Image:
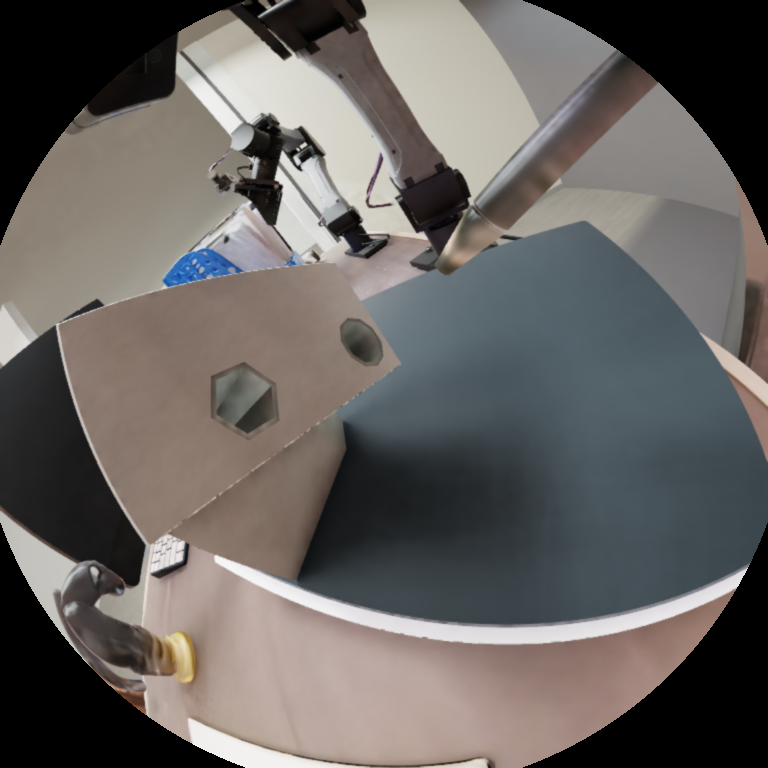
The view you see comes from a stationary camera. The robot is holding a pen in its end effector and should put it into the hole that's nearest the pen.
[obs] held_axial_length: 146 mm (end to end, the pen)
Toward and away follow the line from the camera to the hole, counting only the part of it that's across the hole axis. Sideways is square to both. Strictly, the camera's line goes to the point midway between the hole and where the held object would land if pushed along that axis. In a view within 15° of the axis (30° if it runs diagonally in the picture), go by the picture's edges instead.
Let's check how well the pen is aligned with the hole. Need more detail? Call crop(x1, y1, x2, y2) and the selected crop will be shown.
crop(280, 140, 580, 440)
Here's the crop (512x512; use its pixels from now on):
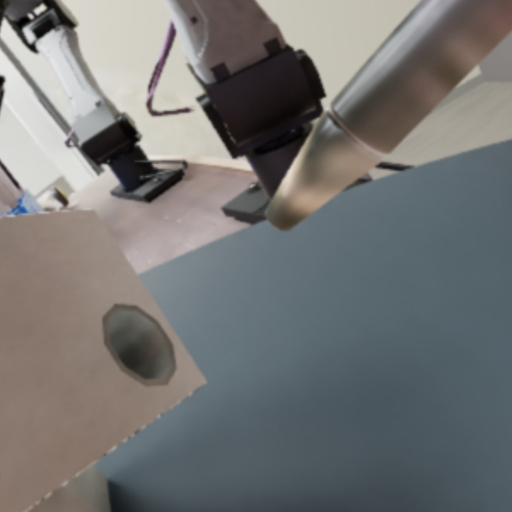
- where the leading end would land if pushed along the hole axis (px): [137, 327]

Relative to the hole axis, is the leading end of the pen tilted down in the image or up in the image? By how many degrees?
11° down

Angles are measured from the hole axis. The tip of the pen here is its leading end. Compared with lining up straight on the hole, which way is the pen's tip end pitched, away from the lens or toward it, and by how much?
Away from the lens, 11°

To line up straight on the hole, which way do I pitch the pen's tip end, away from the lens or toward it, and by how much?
Toward the lens, 11°
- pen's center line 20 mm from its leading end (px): [368, 117]
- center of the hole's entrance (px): [141, 343]

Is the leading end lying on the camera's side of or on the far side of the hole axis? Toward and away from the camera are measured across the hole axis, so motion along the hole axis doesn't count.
far side

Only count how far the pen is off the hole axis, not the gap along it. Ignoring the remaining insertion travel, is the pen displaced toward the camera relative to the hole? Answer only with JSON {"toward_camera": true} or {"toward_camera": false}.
{"toward_camera": false}
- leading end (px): [275, 222]
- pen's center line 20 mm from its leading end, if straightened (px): [392, 141]
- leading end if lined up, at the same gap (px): [283, 239]
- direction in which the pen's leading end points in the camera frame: [-0.46, 0.44, 0.77]
